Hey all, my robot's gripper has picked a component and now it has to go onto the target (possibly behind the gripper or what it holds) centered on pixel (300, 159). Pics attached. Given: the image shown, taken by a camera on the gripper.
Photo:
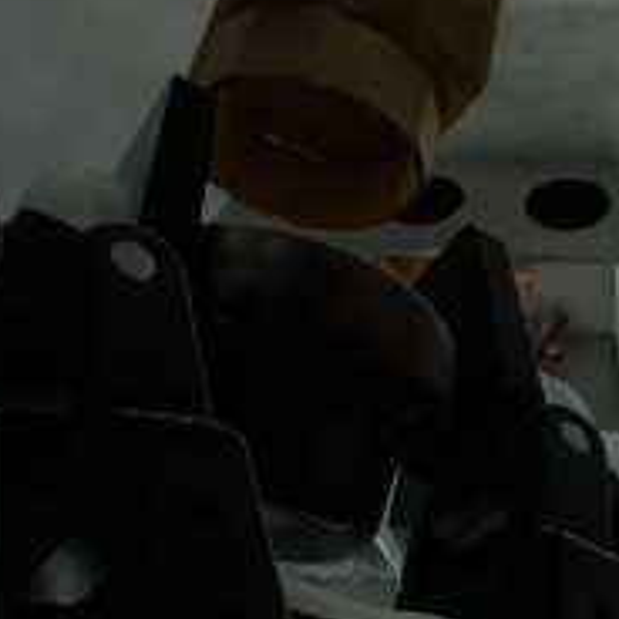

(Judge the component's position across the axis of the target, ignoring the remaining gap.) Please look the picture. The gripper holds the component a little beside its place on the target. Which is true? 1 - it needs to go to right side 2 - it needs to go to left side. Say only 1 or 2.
2
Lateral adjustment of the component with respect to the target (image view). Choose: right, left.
Left
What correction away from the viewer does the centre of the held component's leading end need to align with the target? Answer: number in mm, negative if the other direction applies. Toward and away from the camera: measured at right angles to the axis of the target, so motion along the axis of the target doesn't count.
-1.8
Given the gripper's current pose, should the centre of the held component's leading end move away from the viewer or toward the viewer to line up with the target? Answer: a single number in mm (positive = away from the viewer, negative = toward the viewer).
-1.8
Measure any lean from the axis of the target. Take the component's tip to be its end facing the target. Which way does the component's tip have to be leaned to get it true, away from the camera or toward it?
Toward
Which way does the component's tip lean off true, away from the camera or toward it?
Away
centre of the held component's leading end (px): (291, 315)
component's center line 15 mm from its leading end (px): (263, 410)
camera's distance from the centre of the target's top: 13.9 cm
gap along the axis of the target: 24.4 mm
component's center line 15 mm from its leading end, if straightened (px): (263, 413)
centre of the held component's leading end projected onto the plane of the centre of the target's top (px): (331, 175)
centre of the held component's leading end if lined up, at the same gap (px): (256, 299)
